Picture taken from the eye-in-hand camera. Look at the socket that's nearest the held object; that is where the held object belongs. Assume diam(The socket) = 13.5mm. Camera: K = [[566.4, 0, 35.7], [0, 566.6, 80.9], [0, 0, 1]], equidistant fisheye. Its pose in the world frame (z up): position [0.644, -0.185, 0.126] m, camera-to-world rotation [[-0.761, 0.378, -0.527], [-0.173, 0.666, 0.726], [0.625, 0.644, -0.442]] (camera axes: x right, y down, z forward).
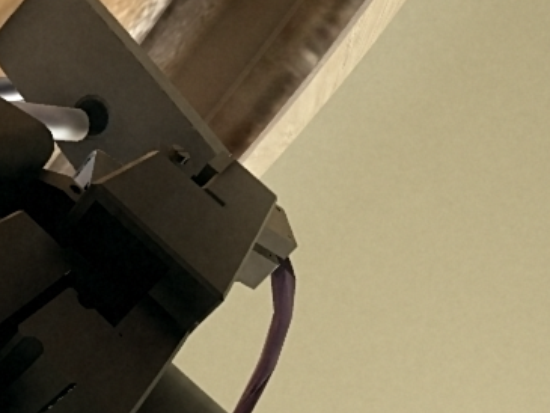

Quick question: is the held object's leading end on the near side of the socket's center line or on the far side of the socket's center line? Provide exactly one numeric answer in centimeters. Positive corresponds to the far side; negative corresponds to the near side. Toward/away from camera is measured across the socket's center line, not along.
0.1

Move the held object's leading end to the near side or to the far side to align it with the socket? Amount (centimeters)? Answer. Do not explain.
near side, 0.1 cm

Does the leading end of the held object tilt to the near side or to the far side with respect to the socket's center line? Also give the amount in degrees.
near side, 9 degrees

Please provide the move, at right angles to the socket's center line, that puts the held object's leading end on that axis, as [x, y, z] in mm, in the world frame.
[-1.1, -1.8, -1.2]

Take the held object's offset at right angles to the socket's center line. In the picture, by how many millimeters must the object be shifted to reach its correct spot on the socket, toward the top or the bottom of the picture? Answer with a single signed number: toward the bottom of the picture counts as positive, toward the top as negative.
-2 mm

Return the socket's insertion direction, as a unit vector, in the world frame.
[-0.85, 0.53, 0.00]
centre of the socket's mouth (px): (91, 117)
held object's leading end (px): (76, 124)
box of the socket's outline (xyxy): [75, 98, 108, 136]
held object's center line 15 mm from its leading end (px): (47, 122)
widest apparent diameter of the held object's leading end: 32 px
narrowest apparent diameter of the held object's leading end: 25 px
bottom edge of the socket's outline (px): (92, 136)
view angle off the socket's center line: 28 degrees
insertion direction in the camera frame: [0.55, 0.03, 0.83]
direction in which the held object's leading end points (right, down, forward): [0.68, 0.11, 0.72]
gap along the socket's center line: 1.0 cm
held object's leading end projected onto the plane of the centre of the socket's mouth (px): (90, 123)
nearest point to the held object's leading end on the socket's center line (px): (77, 117)
